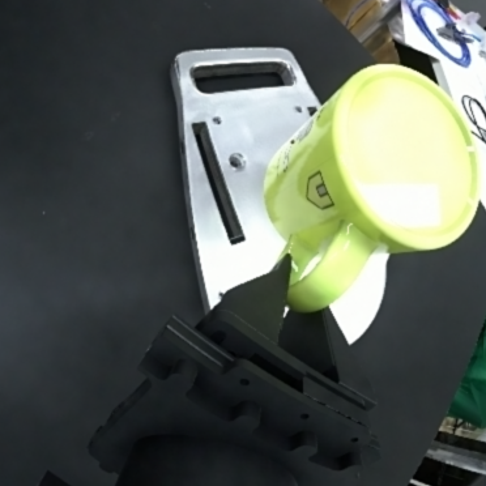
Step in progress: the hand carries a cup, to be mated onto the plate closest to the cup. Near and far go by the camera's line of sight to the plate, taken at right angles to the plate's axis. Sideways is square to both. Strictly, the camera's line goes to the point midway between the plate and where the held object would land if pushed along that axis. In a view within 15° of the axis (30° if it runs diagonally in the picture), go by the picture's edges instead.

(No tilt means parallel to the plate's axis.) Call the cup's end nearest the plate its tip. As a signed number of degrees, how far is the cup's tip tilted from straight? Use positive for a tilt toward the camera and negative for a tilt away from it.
-9°

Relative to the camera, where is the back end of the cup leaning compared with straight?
Toward the camera

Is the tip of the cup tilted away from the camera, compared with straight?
Yes

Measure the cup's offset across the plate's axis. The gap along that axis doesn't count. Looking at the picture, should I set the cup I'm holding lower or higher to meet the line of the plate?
higher

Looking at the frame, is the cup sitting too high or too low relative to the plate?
Too low
